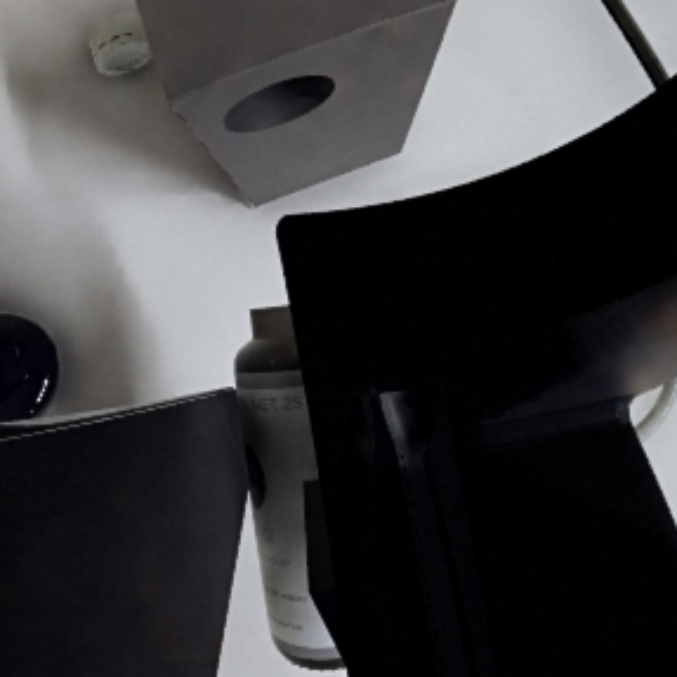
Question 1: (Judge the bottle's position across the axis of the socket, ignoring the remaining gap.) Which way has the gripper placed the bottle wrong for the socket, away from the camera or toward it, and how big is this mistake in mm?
Toward the camera, 9 mm.
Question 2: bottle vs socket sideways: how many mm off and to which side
11 mm, left
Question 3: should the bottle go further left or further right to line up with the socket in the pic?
further right
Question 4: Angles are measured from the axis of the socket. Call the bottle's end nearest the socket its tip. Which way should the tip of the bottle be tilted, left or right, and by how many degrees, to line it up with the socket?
Left, 14 degrees
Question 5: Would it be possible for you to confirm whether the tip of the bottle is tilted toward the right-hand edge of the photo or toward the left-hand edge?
It is tilted toward the right-hand edge.
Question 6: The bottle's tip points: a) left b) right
b
